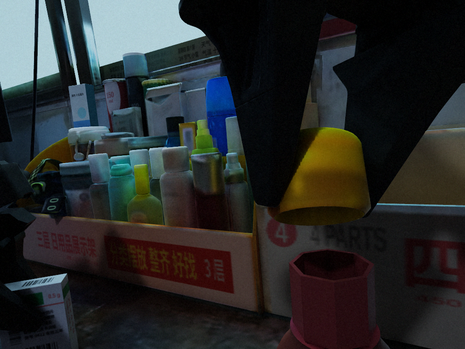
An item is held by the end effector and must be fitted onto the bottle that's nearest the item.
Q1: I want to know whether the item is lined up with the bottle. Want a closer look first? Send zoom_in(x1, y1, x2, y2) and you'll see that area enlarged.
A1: zoom_in(200, 110, 430, 340)
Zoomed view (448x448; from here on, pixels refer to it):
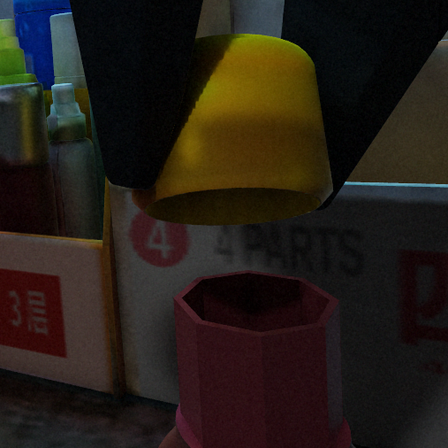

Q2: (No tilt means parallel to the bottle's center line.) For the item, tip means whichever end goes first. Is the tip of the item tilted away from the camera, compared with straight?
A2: No

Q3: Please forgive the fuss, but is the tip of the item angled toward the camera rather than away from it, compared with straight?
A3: Yes

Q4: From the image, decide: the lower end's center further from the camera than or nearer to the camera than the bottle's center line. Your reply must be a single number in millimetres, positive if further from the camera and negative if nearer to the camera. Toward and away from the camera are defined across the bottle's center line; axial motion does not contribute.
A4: -2.9

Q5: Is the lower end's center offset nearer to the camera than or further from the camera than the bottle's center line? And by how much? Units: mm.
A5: 2.9 mm nearer

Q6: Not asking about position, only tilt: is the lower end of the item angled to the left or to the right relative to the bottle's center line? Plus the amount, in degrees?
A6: 2° right

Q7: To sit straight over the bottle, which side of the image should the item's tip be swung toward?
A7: Left

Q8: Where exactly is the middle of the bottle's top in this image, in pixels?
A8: (253, 299)

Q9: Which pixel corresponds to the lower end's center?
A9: (229, 209)

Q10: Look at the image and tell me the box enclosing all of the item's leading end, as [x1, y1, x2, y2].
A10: [135, 185, 331, 226]

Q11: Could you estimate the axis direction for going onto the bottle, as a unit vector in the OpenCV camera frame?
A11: [0.08, 0.99, 0.11]

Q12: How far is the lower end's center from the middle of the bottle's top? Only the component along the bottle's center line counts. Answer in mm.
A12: 17.7 mm

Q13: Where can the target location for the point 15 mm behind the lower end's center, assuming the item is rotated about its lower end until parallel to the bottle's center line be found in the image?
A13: (225, 124)

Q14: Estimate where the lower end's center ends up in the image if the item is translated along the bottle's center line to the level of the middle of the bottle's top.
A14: (234, 305)

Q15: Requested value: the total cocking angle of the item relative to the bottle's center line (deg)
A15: 28
